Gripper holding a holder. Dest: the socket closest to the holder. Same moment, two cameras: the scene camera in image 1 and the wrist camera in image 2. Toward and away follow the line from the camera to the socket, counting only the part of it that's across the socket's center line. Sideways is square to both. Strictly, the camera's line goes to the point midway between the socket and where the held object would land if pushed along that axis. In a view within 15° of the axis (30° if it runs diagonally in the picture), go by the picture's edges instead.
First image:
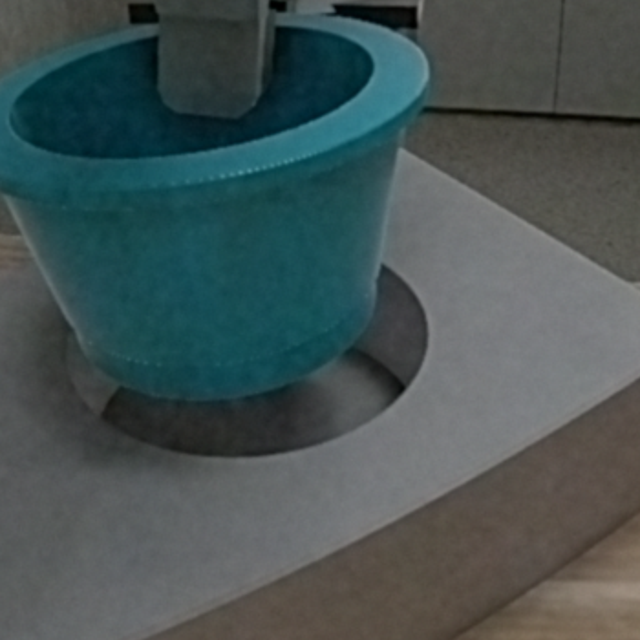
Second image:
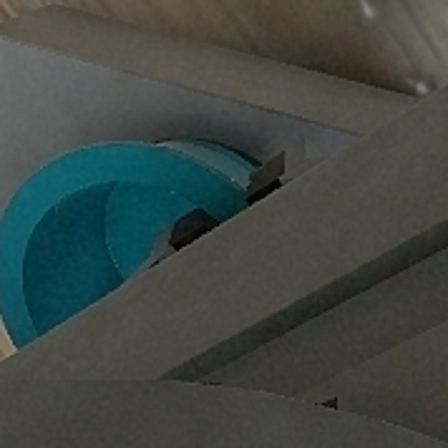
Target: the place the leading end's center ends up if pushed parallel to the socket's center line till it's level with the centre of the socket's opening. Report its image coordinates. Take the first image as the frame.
[226, 315]
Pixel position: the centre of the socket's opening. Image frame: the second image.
[195, 246]
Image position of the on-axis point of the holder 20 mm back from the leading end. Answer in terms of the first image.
[208, 203]
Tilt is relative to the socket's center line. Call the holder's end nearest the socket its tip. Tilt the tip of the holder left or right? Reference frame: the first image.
Left
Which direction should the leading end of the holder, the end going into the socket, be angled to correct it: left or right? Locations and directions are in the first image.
left
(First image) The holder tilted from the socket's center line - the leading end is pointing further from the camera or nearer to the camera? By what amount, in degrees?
Nearer, 1 degree
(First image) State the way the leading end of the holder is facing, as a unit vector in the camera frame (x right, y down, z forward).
[0.09, 0.90, 0.43]
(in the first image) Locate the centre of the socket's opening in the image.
[246, 327]
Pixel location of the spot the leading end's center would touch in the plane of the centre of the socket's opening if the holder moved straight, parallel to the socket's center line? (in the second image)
[194, 229]
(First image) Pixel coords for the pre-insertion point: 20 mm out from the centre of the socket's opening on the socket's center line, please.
[237, 231]
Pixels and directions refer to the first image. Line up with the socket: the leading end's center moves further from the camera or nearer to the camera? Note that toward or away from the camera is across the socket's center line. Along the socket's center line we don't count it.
Nearer
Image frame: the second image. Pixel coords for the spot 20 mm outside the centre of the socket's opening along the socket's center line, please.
[175, 280]
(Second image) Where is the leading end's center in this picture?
[191, 234]
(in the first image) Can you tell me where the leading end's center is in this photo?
[224, 301]
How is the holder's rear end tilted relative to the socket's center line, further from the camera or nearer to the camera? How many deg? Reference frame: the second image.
Nearer, 2 degrees
